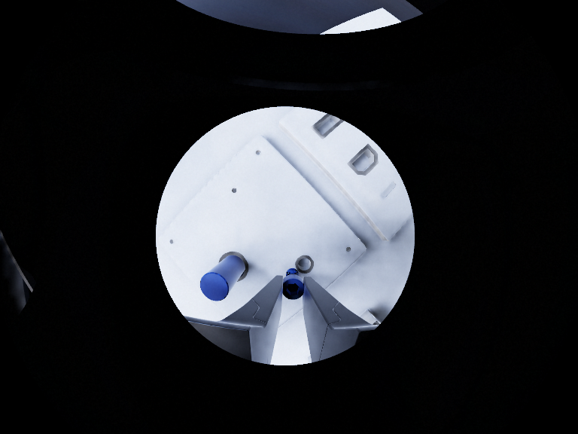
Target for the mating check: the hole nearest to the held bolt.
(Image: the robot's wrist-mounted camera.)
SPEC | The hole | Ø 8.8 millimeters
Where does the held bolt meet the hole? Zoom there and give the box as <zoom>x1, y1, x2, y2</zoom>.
<zoom>230, 210, 330, 310</zoom>
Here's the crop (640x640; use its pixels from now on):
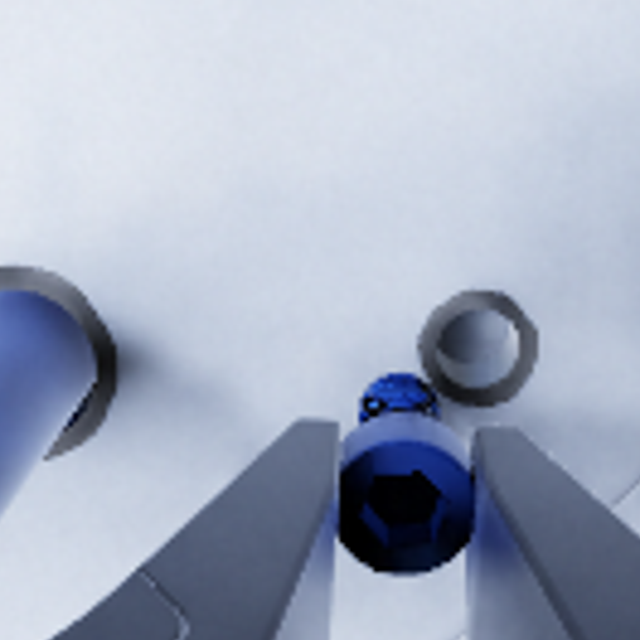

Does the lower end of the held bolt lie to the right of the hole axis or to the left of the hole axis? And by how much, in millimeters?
Left, 9.5 mm

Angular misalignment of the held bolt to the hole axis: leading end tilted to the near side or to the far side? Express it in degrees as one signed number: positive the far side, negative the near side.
-0.5

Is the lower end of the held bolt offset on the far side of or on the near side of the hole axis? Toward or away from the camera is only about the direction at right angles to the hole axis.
Far side
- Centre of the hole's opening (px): [478, 349]
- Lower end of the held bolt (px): [398, 408]
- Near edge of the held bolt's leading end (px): [390, 371]
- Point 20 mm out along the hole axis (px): [498, 405]
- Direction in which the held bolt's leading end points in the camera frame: [0.00, -0.04, 1.00]
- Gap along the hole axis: 1.1 mm
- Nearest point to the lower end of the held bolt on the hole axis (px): [479, 352]
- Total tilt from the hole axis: 0.9°
